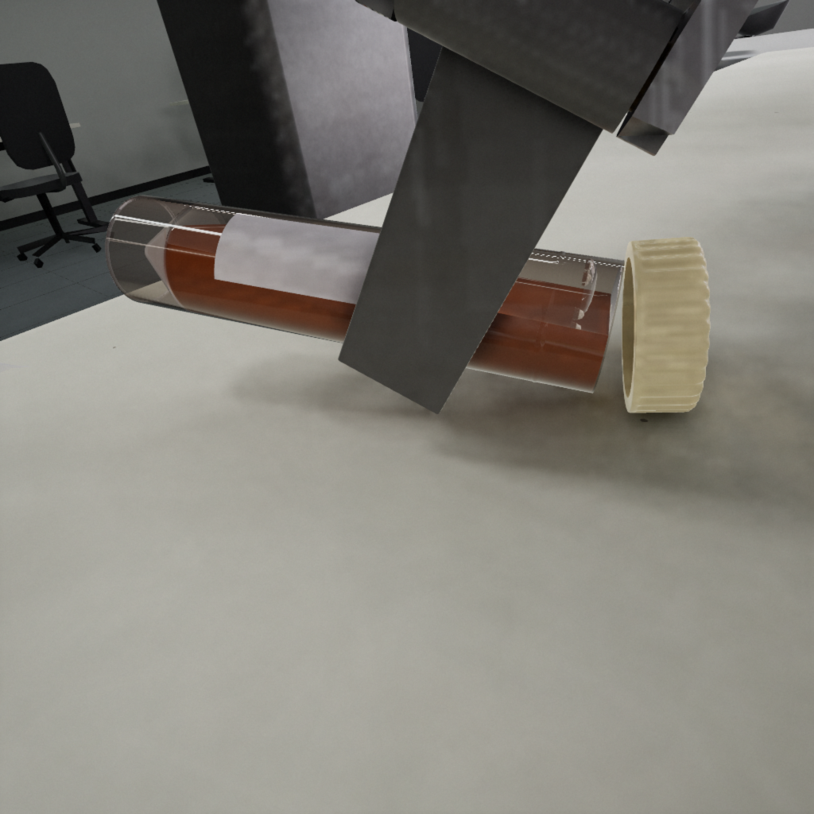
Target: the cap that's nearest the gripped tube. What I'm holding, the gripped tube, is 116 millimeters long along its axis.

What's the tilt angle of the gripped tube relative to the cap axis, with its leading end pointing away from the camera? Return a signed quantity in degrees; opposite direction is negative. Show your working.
If it were straight, the gripped tube would be seen about 87° from end-on
It's seen about 87° from end-on
Its back end leans 87 - 87 = 0°
=> 0
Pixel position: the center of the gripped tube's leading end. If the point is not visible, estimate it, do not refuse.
(607, 328)
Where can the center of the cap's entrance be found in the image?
(628, 328)
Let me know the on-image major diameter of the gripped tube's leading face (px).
136
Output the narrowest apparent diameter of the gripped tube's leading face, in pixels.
9
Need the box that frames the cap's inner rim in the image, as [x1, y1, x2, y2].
[622, 257, 634, 397]
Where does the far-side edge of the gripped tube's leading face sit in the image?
(604, 328)
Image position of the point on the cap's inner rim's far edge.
(622, 328)
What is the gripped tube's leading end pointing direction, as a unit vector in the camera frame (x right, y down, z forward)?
[0.94, 0.22, -0.25]
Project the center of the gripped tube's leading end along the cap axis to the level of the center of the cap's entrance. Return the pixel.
(627, 327)
